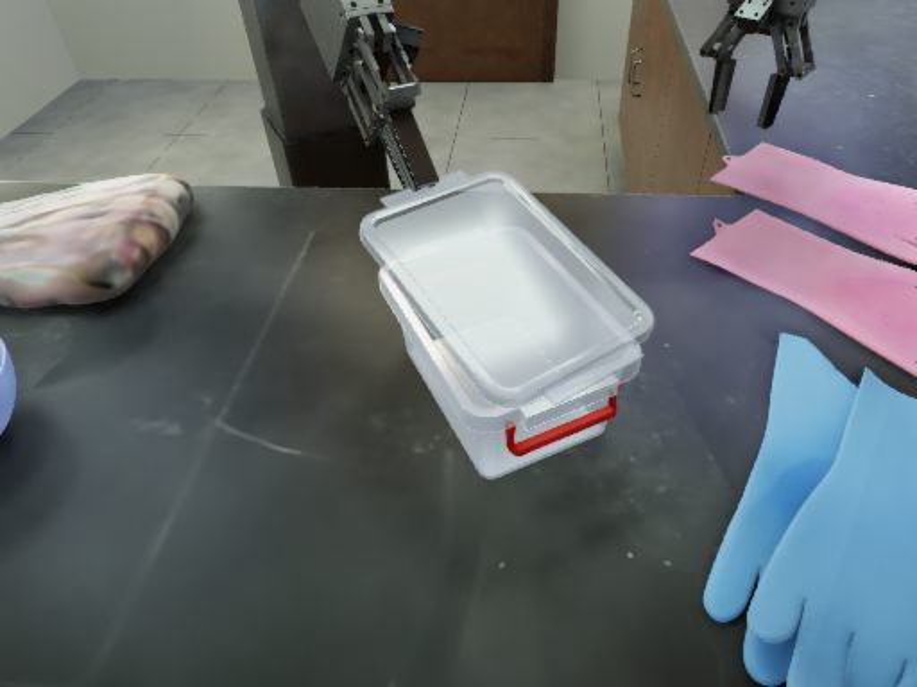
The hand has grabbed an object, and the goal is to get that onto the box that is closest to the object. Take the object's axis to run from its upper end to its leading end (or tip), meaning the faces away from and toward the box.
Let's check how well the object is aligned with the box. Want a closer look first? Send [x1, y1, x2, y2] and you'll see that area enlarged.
[180, 100, 720, 640]
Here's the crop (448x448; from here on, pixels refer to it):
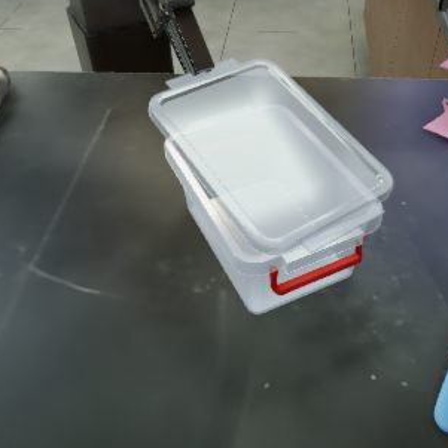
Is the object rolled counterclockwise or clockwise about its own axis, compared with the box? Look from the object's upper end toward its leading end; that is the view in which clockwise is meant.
Counterclockwise
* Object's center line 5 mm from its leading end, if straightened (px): (265, 141)
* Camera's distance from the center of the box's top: 50.7 cm
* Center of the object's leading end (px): (265, 146)
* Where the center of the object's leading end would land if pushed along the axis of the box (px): (265, 169)
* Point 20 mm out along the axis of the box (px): (264, 154)
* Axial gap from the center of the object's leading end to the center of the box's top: 26.9 mm
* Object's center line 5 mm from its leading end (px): (266, 142)
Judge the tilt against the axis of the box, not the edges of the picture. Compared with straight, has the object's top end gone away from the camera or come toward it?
Toward
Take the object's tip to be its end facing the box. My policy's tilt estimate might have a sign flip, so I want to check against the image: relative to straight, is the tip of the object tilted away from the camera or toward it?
The tip is tilted away from the camera.
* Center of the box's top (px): (264, 170)
